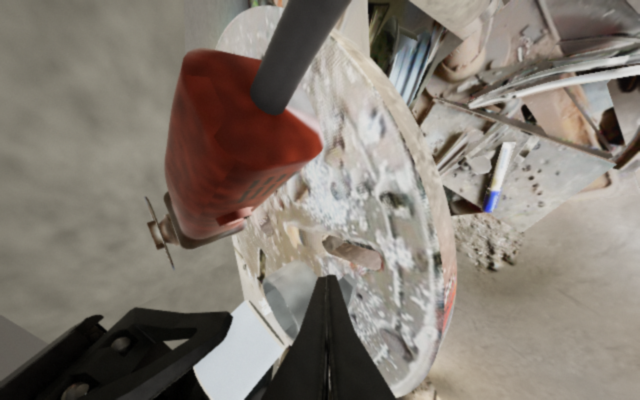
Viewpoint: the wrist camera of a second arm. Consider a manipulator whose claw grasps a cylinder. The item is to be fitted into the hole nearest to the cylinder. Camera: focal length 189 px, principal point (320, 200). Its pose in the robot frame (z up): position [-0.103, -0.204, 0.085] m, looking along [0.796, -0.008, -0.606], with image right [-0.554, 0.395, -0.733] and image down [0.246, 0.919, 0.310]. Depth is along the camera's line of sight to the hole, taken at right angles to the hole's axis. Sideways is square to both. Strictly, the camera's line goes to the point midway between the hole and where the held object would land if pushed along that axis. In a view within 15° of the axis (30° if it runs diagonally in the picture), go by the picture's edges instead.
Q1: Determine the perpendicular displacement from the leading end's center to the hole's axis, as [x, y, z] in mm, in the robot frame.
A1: [-3.9, -2.8, 0.0]
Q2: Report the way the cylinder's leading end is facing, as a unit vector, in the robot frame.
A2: [-0.11, -0.24, -0.96]
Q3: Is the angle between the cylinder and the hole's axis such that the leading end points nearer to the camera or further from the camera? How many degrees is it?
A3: Nearer, 11°
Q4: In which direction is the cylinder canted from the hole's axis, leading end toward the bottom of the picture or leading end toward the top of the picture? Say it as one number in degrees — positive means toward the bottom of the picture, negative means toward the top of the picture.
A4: -10
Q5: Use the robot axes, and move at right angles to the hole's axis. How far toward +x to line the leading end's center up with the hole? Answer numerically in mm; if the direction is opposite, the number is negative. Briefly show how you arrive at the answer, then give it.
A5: Move toward the bottom of the picture ≈ -1.0 mm, along [-0.39, 0.92, 0.00]
Move further from the camera ≈ -4.7 mm, along [0.92, 0.39, 0.00]
x: -1.0 × -0.39 + -4.7 × 0.92 = -3.9 mm
Answer: -3.9
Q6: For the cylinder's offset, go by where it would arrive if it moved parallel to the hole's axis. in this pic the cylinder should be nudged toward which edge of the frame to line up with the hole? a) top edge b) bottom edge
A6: a
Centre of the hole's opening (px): (279, 309)
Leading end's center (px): (266, 321)
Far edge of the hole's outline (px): (273, 313)
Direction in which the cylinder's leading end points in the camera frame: [0.67, -0.55, 0.50]
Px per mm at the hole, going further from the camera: 0.4
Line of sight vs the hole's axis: 77°
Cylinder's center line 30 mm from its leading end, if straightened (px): (209, 365)
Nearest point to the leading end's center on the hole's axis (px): (266, 319)
